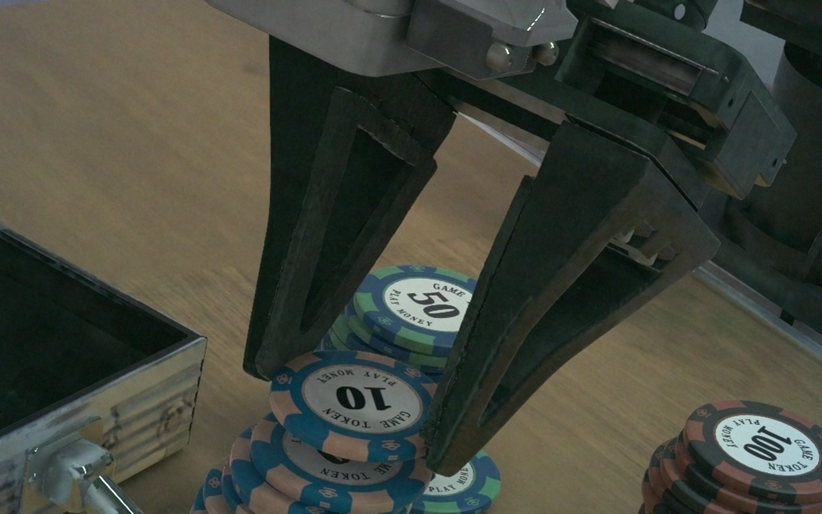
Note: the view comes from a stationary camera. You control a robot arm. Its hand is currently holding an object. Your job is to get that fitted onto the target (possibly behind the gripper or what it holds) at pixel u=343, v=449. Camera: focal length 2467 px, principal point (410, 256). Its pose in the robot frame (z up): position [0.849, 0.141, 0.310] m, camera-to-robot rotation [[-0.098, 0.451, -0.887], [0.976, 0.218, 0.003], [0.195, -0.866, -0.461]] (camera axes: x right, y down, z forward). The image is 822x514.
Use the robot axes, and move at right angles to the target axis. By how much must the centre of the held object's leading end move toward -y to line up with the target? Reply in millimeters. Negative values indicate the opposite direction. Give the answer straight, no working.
+1.7
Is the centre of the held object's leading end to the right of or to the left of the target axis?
right
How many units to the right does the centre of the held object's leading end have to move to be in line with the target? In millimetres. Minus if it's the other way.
-1.7
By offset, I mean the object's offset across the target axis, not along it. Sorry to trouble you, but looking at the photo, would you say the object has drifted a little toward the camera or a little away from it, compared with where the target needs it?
away
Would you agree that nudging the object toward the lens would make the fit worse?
No
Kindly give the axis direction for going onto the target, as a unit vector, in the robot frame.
[0.00, 0.00, -1.00]
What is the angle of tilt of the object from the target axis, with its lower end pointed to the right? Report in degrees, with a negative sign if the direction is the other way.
+1
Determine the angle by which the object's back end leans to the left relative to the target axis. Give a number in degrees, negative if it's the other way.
+1
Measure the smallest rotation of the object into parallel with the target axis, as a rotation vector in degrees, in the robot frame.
[-1, -1, 0]
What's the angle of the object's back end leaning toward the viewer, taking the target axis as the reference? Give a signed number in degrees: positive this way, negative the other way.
+1
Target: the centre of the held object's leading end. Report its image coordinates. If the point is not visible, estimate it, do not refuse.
(359, 410)
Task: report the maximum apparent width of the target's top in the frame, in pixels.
185
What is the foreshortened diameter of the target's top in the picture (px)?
98
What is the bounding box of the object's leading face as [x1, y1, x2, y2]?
[268, 360, 449, 464]
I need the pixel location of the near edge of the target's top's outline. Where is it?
(332, 499)
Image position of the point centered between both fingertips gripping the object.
(348, 415)
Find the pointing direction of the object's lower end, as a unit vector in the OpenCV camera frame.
[-0.18, 0.86, 0.48]
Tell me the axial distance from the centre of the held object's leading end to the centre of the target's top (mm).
8.3
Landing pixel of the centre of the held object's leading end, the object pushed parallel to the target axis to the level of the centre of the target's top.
(352, 442)
